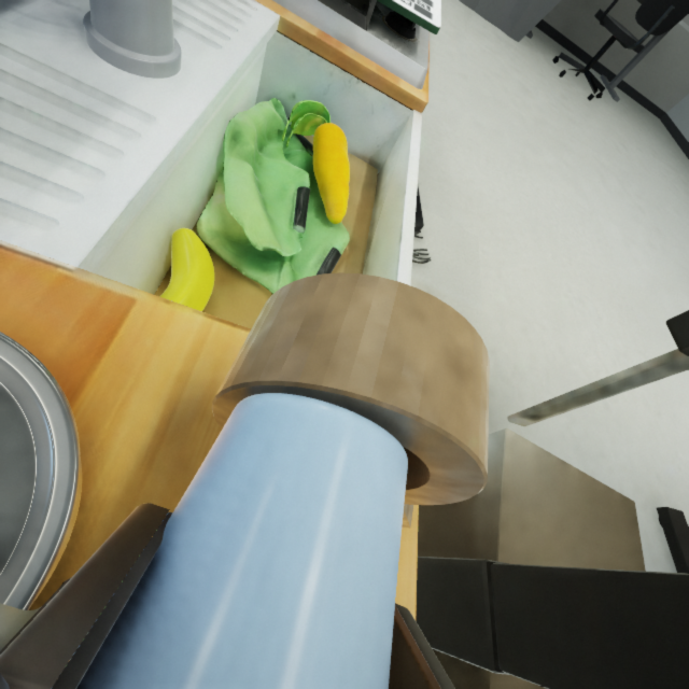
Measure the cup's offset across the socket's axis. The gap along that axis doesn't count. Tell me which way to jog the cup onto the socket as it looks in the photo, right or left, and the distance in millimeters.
Right, 6 millimeters

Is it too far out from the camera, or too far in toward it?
Too far in toward the camera, 14 mm.
